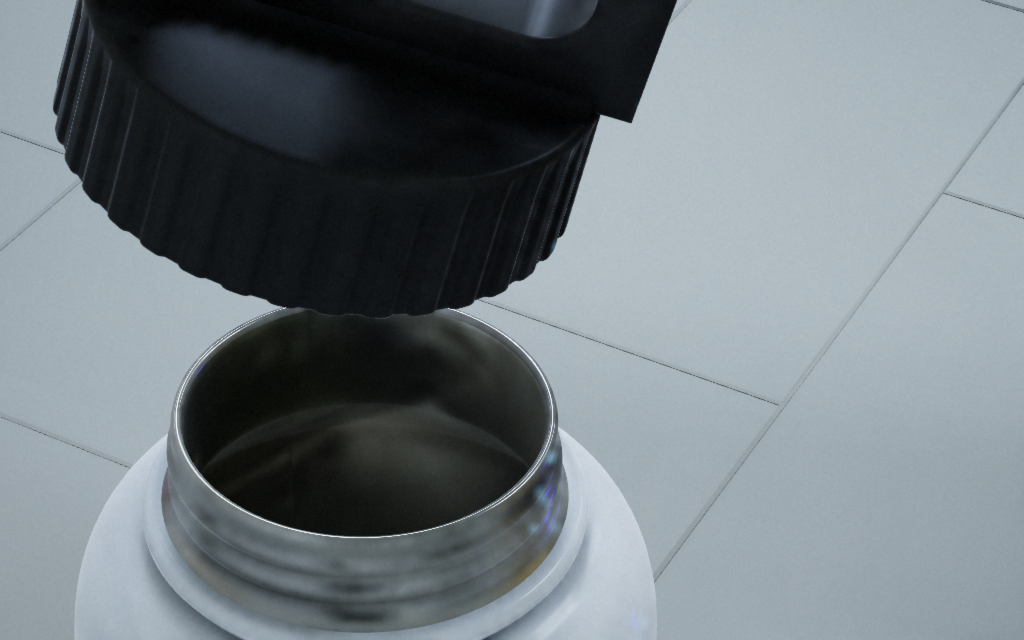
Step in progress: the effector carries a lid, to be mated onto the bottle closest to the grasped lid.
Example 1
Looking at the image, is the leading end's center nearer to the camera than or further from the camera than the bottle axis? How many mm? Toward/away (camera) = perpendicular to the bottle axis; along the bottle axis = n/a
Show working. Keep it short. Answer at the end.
Leading end at (315, 146), bottle at (365, 410)
Gap along the axis ≈ 56.9 mm
Pushed straight on, it lands at (322, 473)
Its miss has a component of 62.4 px nearer to the camera
Scale that way ≈ 4.47 px/mm
Offset = 62.4 / 4.47 = 14.0 mm
Answer: nearer, 14.0 mm
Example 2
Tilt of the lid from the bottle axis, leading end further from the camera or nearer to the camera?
further
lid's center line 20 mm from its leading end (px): (347, 22)
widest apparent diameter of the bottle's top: 390 px
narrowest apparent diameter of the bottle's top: 250 px
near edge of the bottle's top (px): (368, 543)
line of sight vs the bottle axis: 50°
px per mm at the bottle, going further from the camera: 4.4
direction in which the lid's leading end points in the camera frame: [-0.24, 0.75, 0.62]
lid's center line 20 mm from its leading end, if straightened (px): (312, 16)
